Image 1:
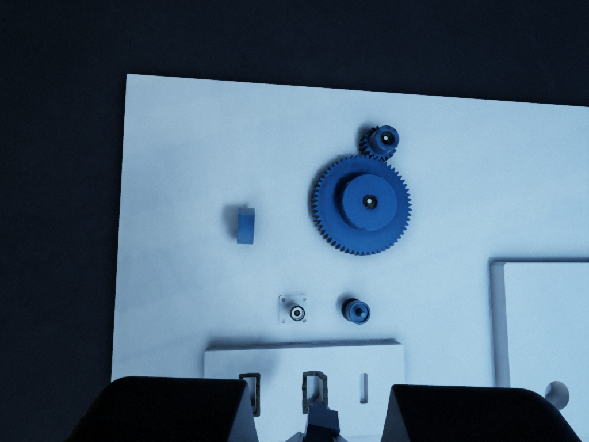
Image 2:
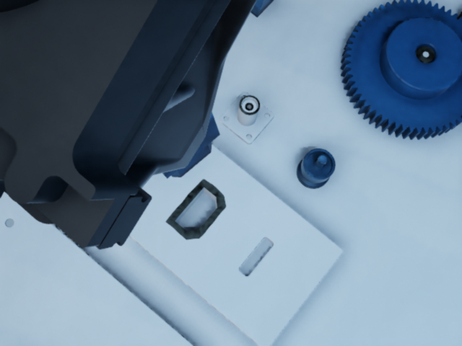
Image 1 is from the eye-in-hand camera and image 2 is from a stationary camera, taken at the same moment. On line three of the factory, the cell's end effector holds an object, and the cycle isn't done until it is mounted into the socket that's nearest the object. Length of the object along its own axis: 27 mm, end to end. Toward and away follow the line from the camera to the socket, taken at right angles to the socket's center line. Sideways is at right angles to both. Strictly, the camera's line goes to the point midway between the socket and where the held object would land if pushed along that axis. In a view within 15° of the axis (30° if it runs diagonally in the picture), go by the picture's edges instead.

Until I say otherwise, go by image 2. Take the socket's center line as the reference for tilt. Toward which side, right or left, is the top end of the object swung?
left
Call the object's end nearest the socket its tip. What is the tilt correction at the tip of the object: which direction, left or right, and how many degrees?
Left, 11°
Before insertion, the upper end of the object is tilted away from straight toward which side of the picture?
Left
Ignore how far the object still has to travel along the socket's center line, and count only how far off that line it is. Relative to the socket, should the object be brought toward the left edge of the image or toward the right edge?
It should be brought toward the right edge.
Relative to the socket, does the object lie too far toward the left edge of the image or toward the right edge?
It lies too far toward the left edge.
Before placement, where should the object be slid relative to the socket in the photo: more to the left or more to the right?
It should be slid more to the right.
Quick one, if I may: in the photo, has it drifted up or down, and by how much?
Up, 9 mm
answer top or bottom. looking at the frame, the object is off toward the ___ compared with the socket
top
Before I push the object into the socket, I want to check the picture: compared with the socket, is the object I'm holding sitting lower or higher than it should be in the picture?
higher
